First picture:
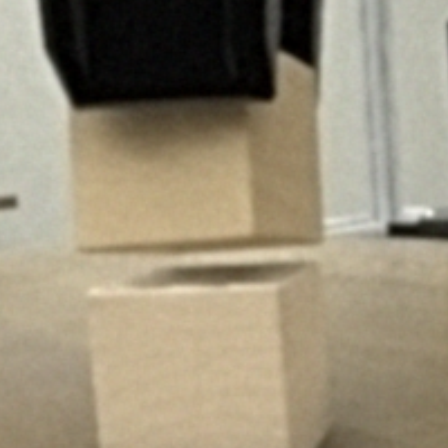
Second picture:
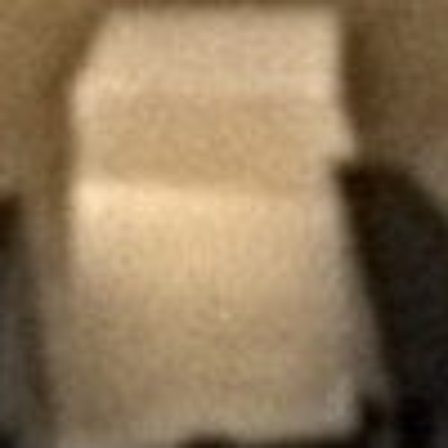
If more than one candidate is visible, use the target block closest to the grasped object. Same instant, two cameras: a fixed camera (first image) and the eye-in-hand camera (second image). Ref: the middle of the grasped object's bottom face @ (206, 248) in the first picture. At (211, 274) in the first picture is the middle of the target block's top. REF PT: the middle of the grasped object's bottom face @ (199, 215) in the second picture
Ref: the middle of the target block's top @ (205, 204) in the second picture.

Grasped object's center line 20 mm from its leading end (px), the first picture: (200, 116)
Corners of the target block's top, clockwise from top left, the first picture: (82, 291), (156, 267), (321, 259), (279, 283)
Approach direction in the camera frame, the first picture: [0.06, 0.99, 0.11]
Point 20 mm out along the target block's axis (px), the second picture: (186, 281)
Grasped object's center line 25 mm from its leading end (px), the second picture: (207, 314)
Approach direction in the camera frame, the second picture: [0.13, -0.43, 0.89]
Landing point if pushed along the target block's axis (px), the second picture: (203, 201)
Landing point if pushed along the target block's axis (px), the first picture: (208, 274)
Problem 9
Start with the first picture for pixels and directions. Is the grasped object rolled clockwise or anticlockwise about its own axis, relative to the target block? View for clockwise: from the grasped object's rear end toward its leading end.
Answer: Clockwise
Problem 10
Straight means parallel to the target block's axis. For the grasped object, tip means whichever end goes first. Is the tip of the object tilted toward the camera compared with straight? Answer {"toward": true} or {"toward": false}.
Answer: {"toward": true}
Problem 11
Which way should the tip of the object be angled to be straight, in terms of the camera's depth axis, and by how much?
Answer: Away from the camera, 7°
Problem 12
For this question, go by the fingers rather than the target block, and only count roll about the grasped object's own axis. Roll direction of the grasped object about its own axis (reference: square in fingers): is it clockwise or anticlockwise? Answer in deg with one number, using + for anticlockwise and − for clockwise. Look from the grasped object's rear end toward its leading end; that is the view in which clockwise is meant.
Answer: -12
